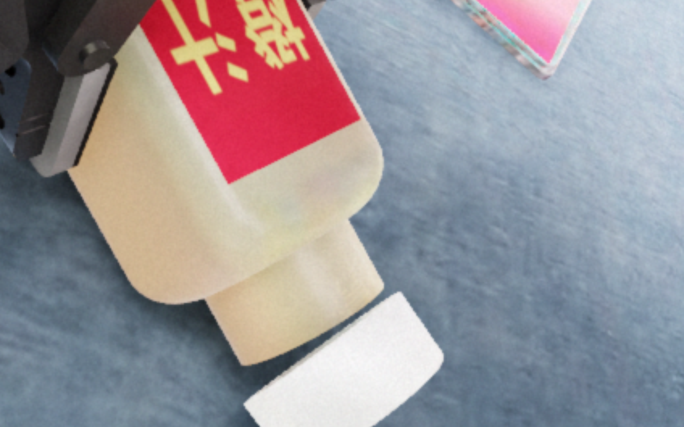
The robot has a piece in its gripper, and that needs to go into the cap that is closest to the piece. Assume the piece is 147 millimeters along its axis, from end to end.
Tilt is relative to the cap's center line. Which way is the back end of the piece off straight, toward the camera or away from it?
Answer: Toward the camera, by 10°.
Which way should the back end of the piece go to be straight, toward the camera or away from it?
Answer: Away from the camera, by 10°.
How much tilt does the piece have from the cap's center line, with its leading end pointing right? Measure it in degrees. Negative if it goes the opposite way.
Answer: -7
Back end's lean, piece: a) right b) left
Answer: a
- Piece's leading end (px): [311, 322]
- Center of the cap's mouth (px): [321, 347]
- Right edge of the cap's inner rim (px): [391, 296]
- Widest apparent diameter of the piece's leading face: 164 px
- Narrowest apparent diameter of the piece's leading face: 26 px
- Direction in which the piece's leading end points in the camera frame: [0.48, 0.87, 0.04]
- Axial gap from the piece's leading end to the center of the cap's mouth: 5.3 mm
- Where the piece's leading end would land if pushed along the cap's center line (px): [326, 343]
